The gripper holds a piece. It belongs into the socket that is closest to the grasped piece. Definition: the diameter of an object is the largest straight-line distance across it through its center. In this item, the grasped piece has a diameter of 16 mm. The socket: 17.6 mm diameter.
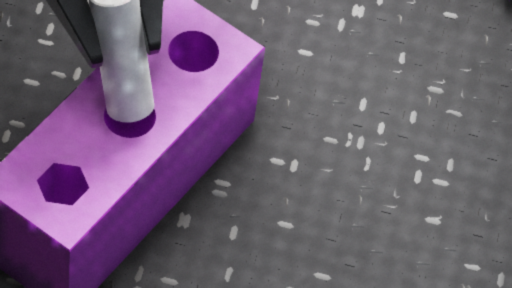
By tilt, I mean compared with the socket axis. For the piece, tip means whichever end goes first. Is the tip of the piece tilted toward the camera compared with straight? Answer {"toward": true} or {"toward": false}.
{"toward": true}

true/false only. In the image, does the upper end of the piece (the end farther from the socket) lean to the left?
true
